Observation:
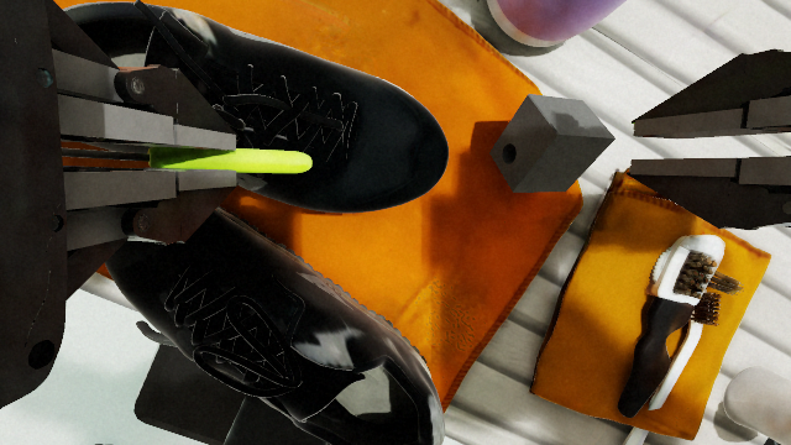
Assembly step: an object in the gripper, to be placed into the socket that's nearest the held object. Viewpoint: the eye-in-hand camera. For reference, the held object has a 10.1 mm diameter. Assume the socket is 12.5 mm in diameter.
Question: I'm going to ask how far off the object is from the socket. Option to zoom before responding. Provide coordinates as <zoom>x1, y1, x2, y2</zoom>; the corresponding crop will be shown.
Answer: <zoom>180, 0, 560, 380</zoom>
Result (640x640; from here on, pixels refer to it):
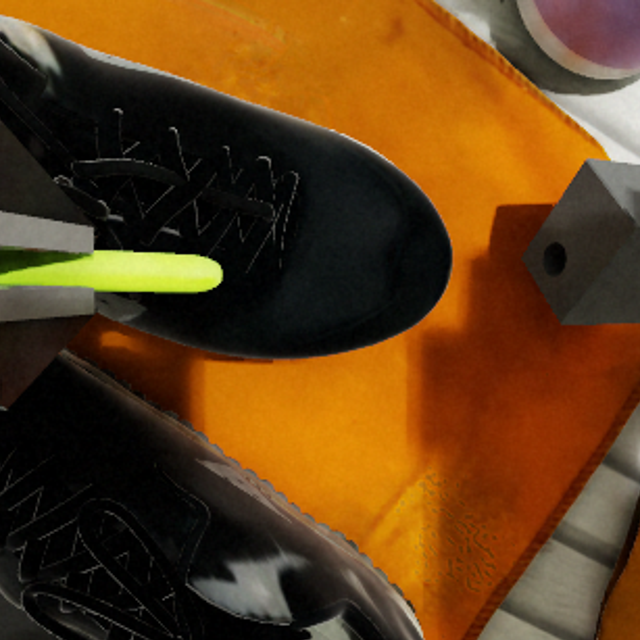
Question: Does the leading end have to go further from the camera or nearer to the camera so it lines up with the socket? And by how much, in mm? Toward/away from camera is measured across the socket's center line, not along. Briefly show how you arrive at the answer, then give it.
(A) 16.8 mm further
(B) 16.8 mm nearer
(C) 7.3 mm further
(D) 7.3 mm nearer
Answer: Leading end at (217, 274), socket at (554, 259)
Gap along the axis ≈ 124.3 mm
Pushed straight in, it lands at (566, 281)
Its miss has a component of 14.1 px nearer to the camera
Scale that way ≈ 1.93 px/mm
Offset = 14.1 / 1.93 = 7.3 mm
Answer: C
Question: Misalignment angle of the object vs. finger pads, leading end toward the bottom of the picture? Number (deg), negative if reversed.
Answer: 0
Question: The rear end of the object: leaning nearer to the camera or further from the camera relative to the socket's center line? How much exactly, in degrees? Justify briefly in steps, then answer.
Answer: If it were straight, the object would be seen about 77° from end-on
It's seen about 62° from end-on
Its rear end leans 77 - 62 = 15° nearer to the camera, so its leading end points further from the camera
Answer: 15° nearer
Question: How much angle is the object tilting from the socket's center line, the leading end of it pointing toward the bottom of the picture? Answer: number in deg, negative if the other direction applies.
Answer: +1
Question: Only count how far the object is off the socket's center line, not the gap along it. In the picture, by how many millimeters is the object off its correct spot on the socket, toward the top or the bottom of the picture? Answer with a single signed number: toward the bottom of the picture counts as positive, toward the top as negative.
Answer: +7.7 mm
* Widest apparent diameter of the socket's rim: 35 px
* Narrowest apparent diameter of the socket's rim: 23 px
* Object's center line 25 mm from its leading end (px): (127, 271)
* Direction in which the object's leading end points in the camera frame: [0.77, -0.06, 0.64]
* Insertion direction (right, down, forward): [0.90, -0.04, 0.43]
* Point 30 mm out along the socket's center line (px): (485, 256)
